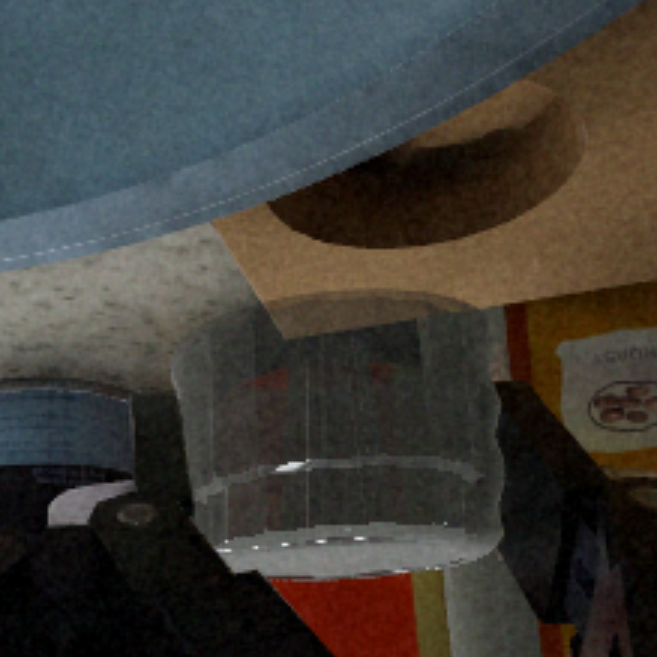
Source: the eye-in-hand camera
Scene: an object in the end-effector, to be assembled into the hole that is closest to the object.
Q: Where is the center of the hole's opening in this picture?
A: [418, 172]
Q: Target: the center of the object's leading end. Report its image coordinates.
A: [328, 346]
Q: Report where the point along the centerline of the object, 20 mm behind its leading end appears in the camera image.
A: [336, 468]
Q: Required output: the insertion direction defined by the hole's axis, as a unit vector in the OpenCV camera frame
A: [-0.02, -0.95, 0.31]
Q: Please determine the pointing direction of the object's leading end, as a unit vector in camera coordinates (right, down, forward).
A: [-0.03, -0.97, 0.23]
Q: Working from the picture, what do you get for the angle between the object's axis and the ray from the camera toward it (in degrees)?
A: 71
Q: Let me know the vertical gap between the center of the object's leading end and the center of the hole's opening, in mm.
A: 29.4
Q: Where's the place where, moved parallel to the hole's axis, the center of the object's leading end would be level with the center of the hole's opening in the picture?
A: [316, 185]
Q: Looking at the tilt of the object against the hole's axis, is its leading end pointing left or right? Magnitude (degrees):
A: 0 degrees
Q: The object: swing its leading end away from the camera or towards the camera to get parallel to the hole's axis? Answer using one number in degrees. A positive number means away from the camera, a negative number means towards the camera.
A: +5
